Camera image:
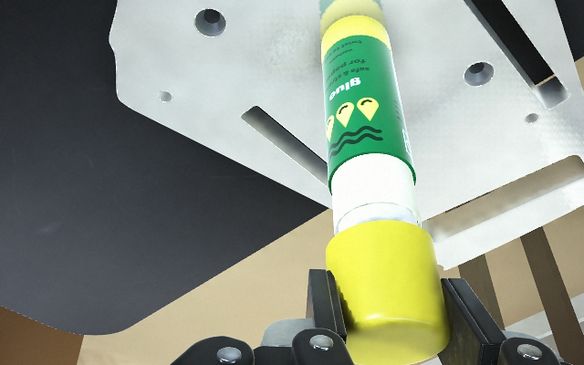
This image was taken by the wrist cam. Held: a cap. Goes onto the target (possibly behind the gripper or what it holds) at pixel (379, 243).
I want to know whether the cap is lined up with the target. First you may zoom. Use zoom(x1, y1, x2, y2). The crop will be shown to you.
zoom(270, 135, 500, 365)
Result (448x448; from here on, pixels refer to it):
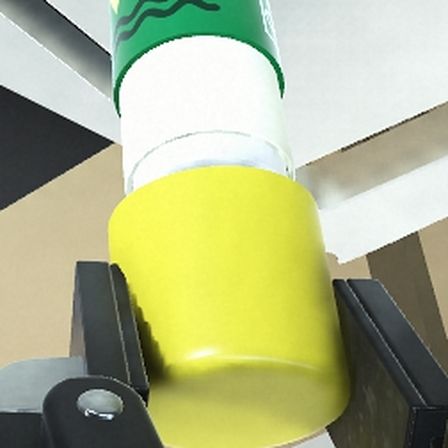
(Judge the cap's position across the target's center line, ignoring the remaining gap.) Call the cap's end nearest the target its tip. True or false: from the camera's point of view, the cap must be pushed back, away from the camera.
True
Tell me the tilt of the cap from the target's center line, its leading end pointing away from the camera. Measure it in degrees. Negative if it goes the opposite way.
-5
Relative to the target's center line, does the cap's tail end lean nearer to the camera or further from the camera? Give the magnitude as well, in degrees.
Further, 5°
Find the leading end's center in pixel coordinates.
[212, 224]
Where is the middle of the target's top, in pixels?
[212, 210]
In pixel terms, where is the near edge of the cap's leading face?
[205, 165]
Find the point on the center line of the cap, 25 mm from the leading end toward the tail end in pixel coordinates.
[231, 381]
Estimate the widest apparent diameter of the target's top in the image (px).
157 px
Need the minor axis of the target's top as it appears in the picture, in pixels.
96 px
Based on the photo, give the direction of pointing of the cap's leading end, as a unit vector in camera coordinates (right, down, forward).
[-0.01, -0.78, 0.63]
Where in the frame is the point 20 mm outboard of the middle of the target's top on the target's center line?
[225, 319]
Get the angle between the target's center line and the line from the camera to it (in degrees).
52°
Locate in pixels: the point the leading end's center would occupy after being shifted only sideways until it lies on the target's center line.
[216, 245]
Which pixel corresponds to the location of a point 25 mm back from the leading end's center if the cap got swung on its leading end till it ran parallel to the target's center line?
[230, 373]
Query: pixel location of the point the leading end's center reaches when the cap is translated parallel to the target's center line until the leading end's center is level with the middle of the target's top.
[208, 188]
